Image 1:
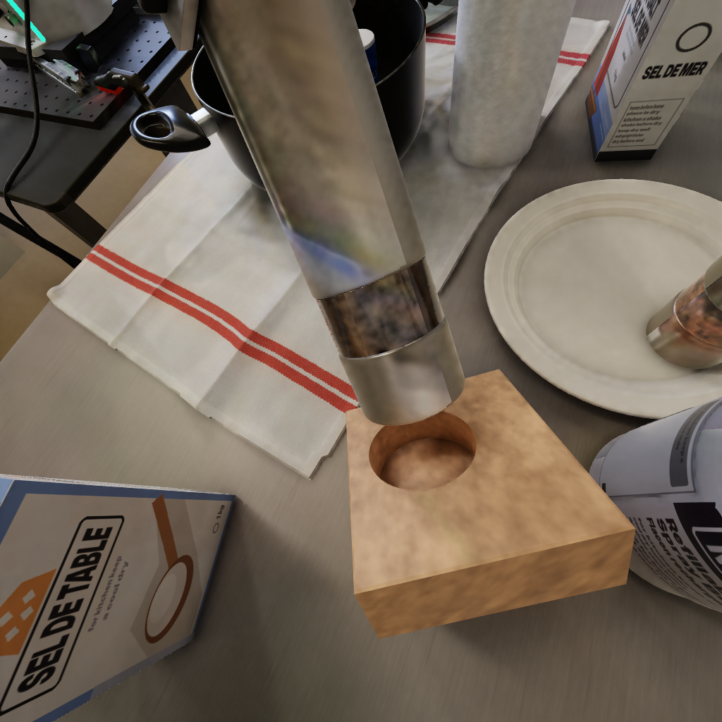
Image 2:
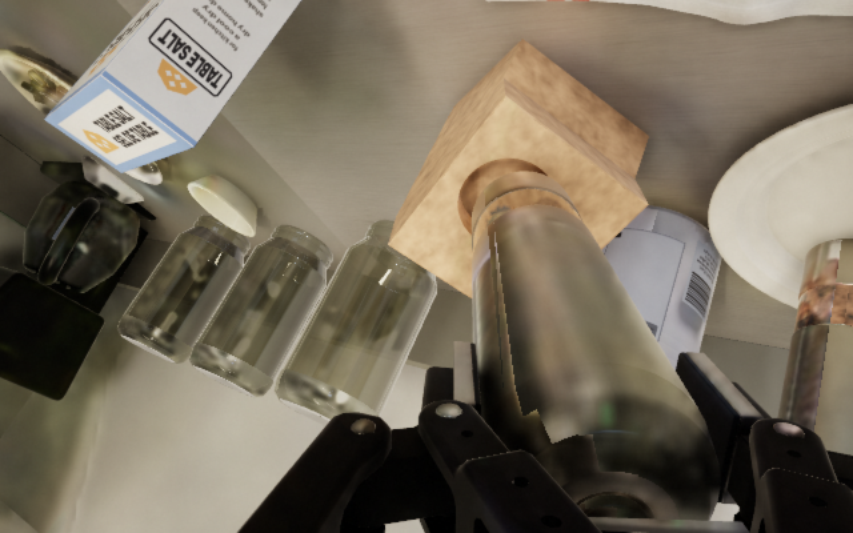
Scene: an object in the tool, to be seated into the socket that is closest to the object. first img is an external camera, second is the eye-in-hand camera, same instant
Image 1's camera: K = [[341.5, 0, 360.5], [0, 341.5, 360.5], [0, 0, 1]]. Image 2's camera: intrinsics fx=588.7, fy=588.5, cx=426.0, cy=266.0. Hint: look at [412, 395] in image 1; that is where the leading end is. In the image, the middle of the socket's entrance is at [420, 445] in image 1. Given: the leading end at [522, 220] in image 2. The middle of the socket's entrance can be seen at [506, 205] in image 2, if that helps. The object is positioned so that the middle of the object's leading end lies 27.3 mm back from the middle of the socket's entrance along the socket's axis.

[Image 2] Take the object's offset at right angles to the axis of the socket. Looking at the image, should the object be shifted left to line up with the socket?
Yes

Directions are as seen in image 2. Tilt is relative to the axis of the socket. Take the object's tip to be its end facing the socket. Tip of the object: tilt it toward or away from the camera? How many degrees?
Toward, 9.6°

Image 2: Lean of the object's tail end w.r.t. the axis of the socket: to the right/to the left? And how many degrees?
right, 2.6 degrees

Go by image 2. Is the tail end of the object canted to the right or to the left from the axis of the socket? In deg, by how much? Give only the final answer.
right, 2.6 degrees

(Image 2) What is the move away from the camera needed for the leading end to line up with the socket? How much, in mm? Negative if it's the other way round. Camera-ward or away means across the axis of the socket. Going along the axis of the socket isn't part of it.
3.2
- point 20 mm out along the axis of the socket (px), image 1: [412, 416]
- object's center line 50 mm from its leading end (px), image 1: [379, 304]
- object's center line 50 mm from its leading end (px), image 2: [531, 252]
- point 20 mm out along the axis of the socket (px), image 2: [507, 220]
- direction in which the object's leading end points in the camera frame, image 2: [0.07, -0.37, 0.93]
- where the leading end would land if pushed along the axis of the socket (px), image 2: [519, 198]
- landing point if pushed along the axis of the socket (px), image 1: [423, 434]

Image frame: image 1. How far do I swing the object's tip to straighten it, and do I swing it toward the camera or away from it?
8.6°, away from the camera
